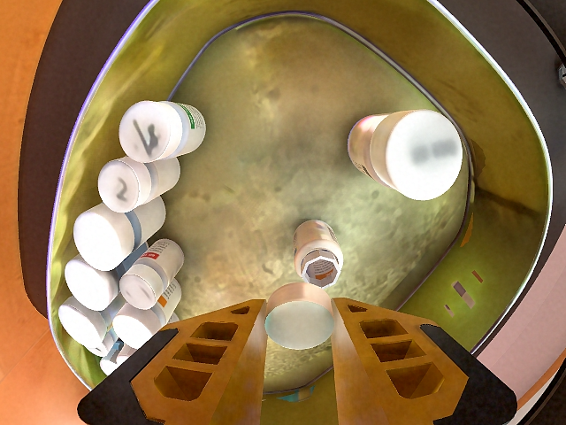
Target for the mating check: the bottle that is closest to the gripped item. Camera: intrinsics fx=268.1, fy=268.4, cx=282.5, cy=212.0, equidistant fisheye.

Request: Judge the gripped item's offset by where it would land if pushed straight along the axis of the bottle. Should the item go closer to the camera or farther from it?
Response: Farther

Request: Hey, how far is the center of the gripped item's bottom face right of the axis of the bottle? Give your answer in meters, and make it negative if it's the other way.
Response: -0.0111

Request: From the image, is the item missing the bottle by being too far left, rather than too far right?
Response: Yes

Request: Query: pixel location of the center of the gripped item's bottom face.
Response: (299, 307)

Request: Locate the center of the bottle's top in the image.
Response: (321, 273)

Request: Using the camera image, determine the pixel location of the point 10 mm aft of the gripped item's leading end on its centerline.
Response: (299, 326)

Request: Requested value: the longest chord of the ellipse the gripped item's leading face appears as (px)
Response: 64

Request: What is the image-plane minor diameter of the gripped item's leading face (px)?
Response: 48

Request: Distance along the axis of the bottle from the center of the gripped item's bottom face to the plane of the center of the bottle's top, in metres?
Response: 0.0295 m

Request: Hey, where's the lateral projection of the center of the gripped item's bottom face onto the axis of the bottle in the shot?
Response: (329, 313)

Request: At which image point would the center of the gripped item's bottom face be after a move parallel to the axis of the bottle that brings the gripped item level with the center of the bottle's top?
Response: (297, 268)

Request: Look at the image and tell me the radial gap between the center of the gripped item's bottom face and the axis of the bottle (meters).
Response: 0.0121

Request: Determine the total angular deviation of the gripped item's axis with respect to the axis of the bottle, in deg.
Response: 2.6
